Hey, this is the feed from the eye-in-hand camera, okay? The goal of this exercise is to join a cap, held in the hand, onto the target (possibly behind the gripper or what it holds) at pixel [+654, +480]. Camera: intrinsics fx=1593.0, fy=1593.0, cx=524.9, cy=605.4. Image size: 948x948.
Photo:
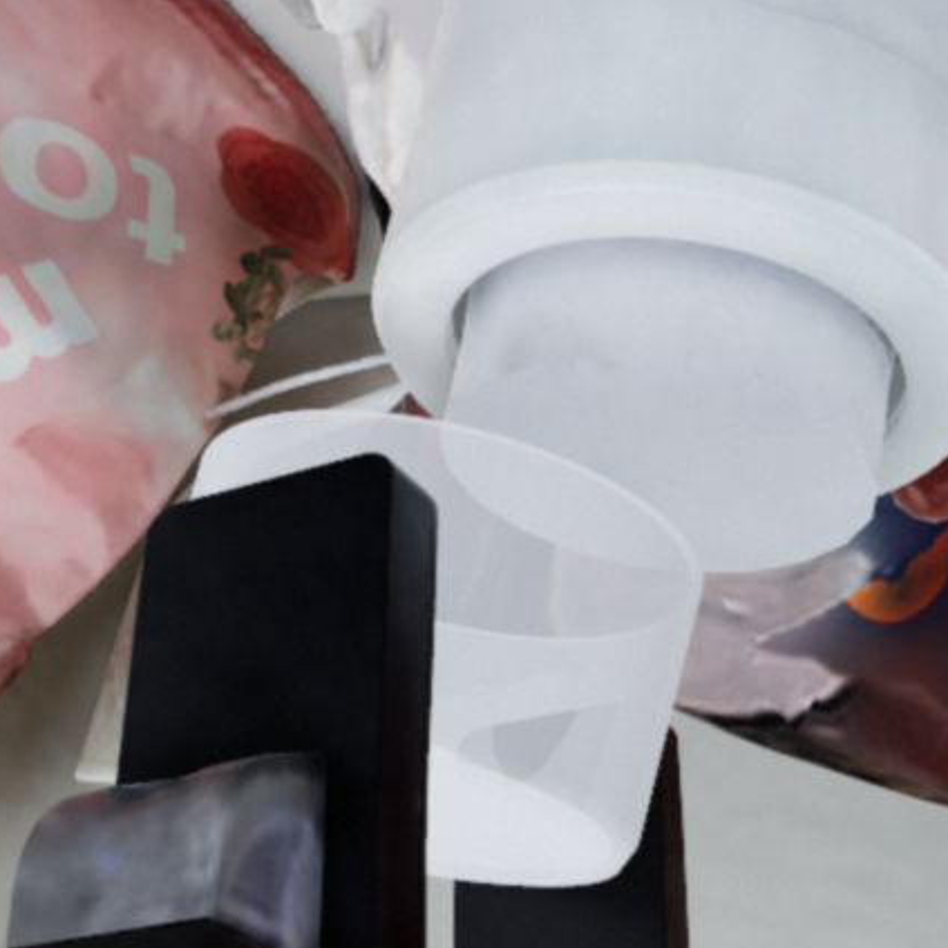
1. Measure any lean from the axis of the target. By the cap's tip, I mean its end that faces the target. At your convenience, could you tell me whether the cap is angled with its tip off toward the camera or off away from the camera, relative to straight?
Toward
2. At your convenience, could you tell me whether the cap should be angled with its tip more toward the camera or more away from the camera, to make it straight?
Away
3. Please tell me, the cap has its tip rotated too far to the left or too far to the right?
Too far to the right.
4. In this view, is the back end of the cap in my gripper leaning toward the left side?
Yes
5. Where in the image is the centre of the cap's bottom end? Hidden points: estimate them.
(450, 538)
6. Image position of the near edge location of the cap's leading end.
(455, 422)
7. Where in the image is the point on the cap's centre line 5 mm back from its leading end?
(437, 588)
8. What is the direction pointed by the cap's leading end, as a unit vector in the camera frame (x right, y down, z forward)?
[0.22, -0.91, 0.35]
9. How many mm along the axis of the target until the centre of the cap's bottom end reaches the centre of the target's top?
9 mm
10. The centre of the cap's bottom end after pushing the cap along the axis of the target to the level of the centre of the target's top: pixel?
(470, 449)
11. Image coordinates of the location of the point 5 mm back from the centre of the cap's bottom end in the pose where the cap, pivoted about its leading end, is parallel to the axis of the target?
(439, 588)
